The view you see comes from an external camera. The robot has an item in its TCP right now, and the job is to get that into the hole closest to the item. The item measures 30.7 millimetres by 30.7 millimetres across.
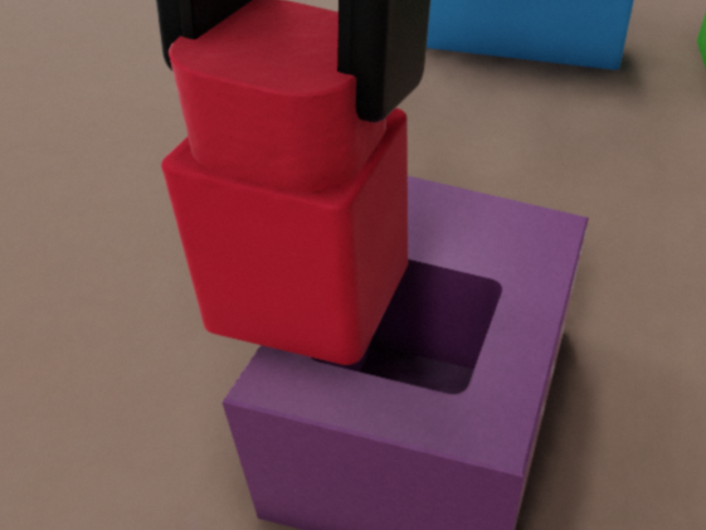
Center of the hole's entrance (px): (411,317)
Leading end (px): (313,292)
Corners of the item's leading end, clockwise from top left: (276,227), (411,259), (357,369), (197,331)
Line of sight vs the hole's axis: 41°
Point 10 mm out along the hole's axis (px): (411,282)
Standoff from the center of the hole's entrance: 1.7 mm
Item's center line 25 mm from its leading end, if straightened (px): (300,196)
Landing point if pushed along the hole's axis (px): (314,298)
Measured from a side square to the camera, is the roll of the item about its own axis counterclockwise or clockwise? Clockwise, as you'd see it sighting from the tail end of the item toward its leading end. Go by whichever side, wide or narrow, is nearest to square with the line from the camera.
Clockwise
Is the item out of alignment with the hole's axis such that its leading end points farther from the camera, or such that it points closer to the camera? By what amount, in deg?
1° farther
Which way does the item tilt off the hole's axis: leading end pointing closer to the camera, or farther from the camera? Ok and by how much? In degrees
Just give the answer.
1° farther
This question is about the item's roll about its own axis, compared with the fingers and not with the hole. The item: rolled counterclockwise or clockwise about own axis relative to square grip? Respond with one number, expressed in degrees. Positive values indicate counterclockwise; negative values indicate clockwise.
+2
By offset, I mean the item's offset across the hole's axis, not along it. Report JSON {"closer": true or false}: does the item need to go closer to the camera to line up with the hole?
{"closer": true}
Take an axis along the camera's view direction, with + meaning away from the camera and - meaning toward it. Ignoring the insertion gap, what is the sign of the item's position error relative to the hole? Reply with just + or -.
+
